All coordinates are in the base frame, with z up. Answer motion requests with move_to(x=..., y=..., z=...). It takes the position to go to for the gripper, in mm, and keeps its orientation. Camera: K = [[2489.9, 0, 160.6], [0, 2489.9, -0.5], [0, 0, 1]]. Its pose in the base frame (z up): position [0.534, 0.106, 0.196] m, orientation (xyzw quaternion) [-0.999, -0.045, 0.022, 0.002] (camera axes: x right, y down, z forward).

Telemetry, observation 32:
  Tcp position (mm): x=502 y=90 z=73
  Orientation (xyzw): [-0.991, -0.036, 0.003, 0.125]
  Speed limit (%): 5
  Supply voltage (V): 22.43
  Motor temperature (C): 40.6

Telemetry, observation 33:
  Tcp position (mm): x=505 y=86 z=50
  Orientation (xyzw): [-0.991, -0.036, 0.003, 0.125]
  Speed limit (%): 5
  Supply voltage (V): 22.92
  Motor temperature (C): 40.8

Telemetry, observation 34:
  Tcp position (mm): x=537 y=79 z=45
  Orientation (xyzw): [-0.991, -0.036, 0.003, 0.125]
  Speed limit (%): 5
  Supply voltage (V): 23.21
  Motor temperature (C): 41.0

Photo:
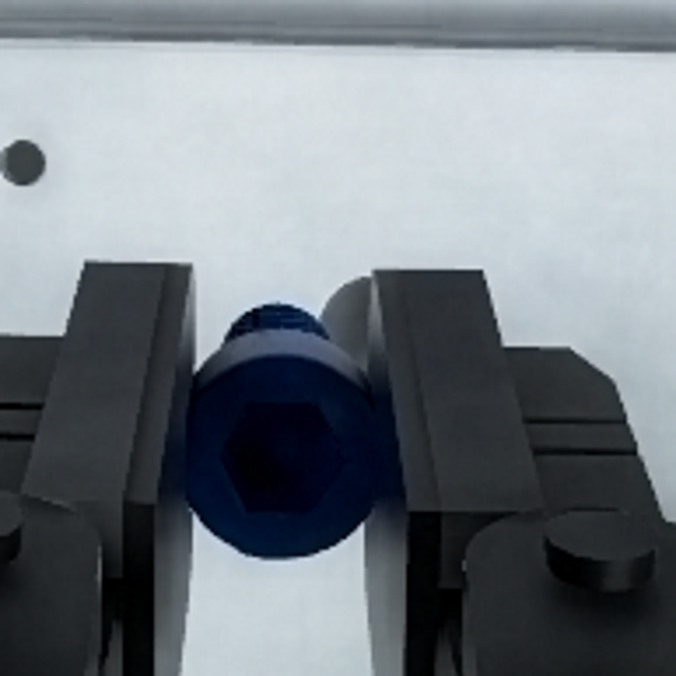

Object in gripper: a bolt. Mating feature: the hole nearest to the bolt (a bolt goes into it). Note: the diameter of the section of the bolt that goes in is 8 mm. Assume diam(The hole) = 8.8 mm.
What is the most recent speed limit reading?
5%

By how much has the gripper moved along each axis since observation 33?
x=32 y=-7 z=-5

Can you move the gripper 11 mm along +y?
move_to(x=537, y=90, z=45)

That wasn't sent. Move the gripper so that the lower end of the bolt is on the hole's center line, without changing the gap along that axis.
move_to(x=545, y=78, z=45)
